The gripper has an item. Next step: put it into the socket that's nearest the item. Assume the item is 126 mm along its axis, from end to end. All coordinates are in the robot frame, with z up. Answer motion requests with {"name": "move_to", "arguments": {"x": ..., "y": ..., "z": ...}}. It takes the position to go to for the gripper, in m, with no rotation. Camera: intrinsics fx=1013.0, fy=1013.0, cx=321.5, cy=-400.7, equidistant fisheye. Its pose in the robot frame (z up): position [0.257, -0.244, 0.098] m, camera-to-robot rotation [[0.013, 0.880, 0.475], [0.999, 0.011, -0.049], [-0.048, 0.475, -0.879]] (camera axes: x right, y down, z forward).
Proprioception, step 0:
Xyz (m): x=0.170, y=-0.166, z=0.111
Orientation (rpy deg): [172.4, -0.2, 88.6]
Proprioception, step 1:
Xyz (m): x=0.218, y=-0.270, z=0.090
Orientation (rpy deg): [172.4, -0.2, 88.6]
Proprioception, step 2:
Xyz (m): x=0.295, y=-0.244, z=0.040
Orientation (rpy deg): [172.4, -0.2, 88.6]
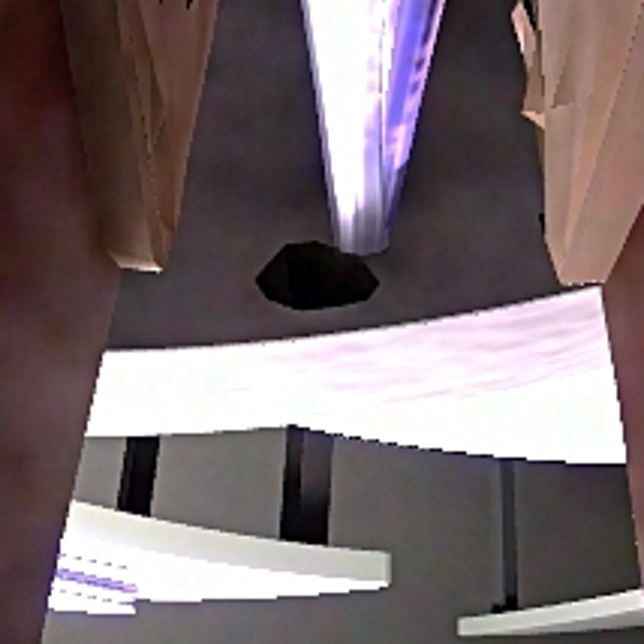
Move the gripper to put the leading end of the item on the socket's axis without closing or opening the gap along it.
{"name": "move_to", "arguments": {"x": 0.295, "y": -0.249, "z": 0.044}}
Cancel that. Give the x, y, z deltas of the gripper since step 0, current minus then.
x=0.125, y=-0.078, z=-0.071
